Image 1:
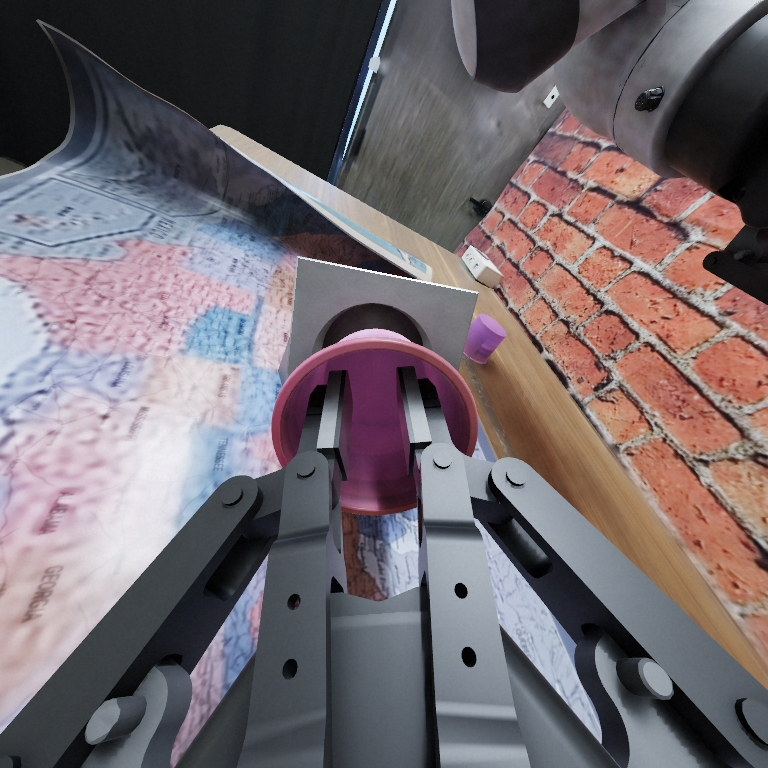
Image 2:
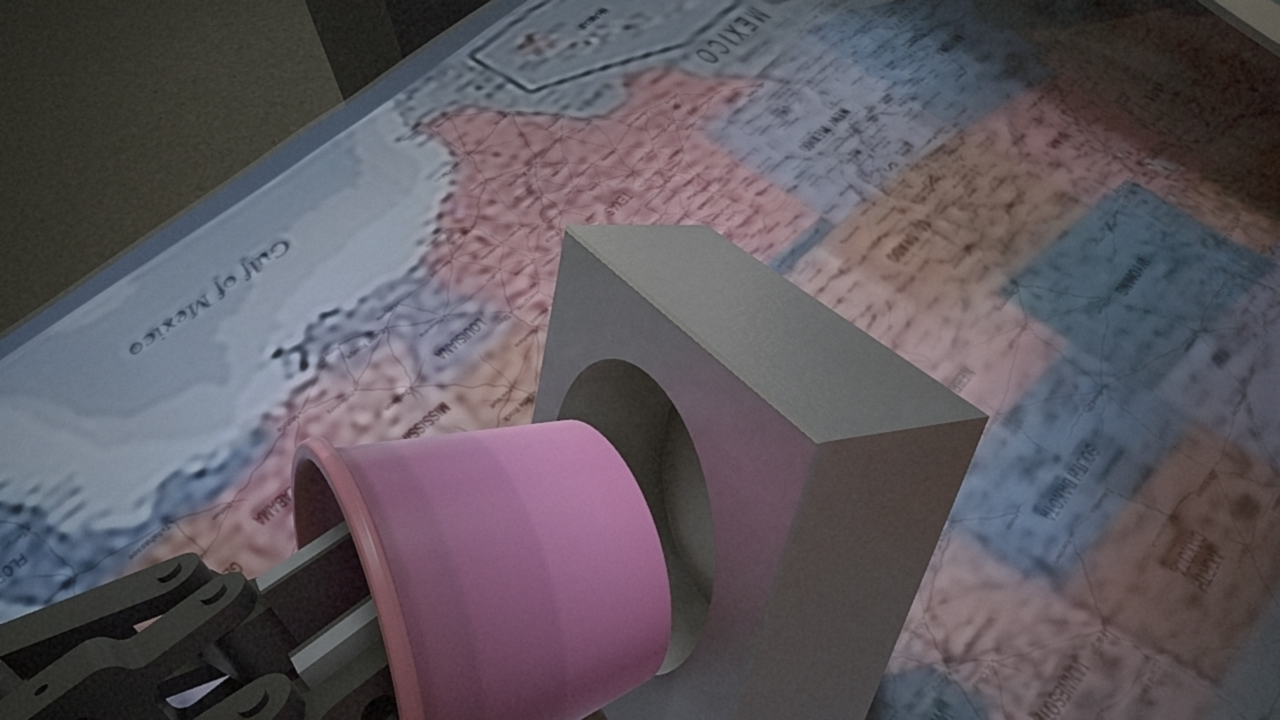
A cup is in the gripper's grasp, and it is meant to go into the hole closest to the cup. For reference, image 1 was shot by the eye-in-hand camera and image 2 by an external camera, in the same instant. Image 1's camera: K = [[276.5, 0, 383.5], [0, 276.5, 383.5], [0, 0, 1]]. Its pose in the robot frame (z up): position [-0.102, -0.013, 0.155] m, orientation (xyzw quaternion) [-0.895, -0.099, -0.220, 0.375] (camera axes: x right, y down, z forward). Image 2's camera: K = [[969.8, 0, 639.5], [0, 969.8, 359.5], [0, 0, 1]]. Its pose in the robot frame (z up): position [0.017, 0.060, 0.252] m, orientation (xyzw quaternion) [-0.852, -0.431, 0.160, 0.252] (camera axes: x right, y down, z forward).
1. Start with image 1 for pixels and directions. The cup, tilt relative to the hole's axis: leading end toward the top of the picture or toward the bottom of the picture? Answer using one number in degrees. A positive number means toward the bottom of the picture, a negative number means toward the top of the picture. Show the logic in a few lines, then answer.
Leading end at (375, 381)
50 mm back along its center line: (376, 435)
If it were straight, that would be at (375, 419)
The difference has a component of 16.2 px toward the bottom of the picture
At about 2.6 px/mm, that's 16.2 / 2.6 = 6.2 mm
Its back end leans asin(6.2 / 50) = 7° that way, so its leading end points toward the top of the picture
So: -7
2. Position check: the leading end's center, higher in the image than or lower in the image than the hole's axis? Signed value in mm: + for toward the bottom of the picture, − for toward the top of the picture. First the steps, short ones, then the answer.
Leading end at (375, 381), hole at (373, 367)
Gap along the axis ≈ 5.3 mm
Pushed straight in, it lands at (375, 379)
Its miss has a component of 11.9 px toward the bottom of the picture
Scale that way ≈ 1.81 px/mm
Offset = 11.9 / 1.81 = 6.6 mm
So: +6.6
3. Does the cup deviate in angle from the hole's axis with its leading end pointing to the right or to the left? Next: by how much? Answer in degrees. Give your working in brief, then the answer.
Leading end at (375, 381)
50 mm back along its center line: (376, 435)
If it were straight, that would be at (375, 419)
The difference has a component of 0.4 px to the right
At about 2.84 px/mm, that's 0.4 / 2.84 = 0.1 mm
Its back end leans asin(0.1 / 50) = 0° that way
So: 0°
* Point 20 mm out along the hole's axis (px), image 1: (372, 376)
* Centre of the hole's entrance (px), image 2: (621, 514)
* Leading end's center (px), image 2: (599, 549)
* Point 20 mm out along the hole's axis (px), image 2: (535, 530)
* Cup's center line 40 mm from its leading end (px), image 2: (413, 610)
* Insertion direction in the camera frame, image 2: [0.85, -0.07, 0.53]
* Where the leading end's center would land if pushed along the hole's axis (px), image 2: (620, 545)
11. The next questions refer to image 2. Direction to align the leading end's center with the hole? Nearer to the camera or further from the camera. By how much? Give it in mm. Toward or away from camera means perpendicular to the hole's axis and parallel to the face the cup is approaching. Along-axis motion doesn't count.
Nearer, 2.5 mm
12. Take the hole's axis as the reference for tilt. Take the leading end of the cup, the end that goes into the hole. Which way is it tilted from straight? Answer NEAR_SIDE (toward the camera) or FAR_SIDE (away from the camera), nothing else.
NEAR_SIDE
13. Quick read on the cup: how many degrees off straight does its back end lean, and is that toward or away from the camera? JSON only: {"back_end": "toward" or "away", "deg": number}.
{"back_end": "away", "deg": 4}
